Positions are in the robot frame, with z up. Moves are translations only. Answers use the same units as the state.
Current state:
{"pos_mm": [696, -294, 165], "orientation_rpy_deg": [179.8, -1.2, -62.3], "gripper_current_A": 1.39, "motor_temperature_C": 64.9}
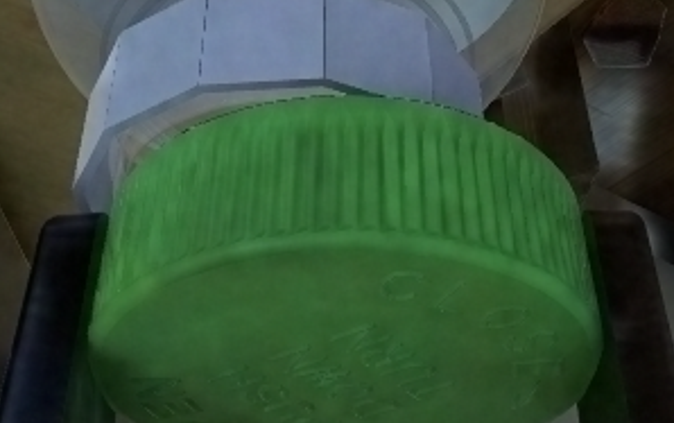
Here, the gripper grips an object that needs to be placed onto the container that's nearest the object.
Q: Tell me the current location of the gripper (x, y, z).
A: [696, -294, 165]

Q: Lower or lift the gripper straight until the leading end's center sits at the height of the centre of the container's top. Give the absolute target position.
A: [696, -294, 162]
